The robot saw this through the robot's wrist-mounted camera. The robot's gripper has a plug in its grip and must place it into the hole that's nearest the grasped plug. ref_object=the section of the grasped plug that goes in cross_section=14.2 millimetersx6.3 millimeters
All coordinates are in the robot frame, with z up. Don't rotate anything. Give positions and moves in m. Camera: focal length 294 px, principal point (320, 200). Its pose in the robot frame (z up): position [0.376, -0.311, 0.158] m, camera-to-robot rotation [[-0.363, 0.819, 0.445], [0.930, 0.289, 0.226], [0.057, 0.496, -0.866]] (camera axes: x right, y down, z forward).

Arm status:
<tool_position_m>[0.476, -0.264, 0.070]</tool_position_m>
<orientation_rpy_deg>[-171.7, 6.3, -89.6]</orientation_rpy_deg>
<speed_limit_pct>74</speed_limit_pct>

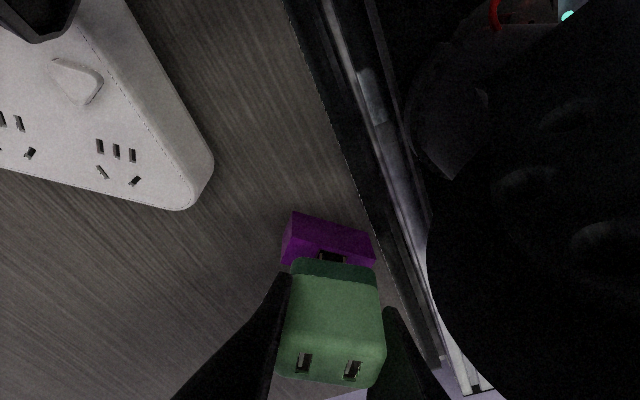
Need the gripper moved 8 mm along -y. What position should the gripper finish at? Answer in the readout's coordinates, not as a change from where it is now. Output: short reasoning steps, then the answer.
Now at [0.476, -0.264, 0.070]
Move by [0.000, -0.008, 0.000]
x: 0.476 + 0.000 = 0.476
y: -0.264 - 0.008 = -0.272
z: 0.070 + 0.000 = 0.070
Final answer: [0.476, -0.272, 0.070]
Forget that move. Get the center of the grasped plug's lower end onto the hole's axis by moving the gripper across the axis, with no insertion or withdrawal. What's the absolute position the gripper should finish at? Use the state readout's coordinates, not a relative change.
[0.481, -0.262, 0.070]
